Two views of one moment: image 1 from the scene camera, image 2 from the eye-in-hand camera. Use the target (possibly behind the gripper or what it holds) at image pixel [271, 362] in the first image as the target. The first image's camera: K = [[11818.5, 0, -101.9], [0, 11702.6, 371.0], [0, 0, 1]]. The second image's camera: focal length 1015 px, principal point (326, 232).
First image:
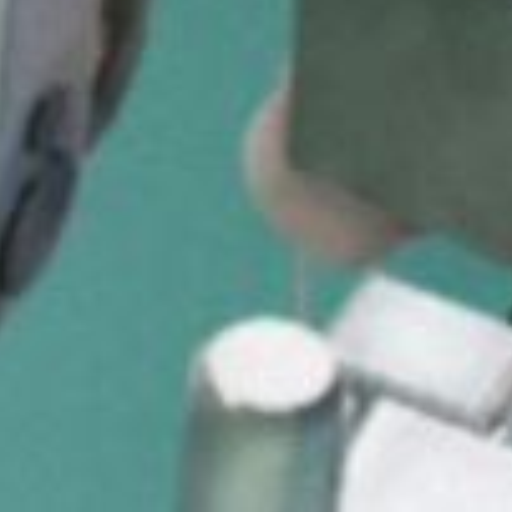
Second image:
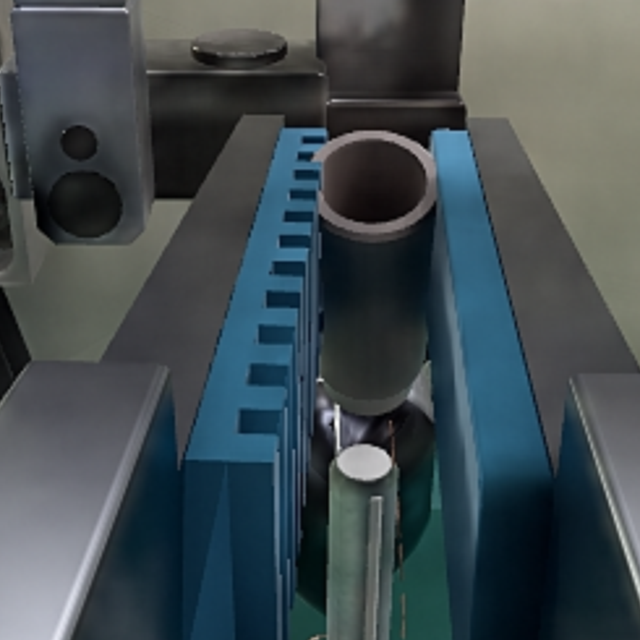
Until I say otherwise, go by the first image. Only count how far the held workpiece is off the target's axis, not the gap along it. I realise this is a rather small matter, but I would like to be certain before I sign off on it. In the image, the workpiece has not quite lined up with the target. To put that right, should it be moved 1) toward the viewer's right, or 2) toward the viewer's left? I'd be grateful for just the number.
2
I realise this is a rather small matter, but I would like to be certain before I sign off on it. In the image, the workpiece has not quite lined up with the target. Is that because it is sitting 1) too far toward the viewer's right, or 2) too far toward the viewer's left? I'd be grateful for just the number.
1
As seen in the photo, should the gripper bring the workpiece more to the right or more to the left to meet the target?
It should bring it more to the left.
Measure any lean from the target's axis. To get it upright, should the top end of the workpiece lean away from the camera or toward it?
away
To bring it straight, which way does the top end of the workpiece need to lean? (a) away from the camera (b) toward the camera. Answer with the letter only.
a
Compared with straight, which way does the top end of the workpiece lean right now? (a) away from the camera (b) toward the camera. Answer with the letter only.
b
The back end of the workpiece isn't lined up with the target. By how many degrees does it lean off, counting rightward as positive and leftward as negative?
+23.9°
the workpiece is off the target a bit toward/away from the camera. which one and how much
toward, 0.7 mm
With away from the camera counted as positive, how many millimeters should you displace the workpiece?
0.7 mm
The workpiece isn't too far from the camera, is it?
No, it isn't.
